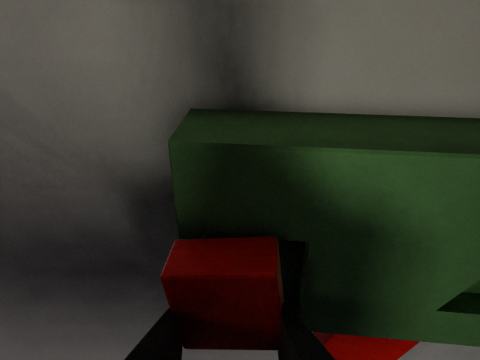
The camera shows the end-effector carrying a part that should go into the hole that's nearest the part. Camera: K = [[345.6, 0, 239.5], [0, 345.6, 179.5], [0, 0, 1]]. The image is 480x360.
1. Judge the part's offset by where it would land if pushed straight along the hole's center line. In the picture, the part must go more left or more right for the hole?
More right
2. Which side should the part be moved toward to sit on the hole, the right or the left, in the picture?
right
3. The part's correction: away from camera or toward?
Away from the camera.
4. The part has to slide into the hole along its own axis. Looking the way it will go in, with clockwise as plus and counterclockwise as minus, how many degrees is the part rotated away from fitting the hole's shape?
-8°
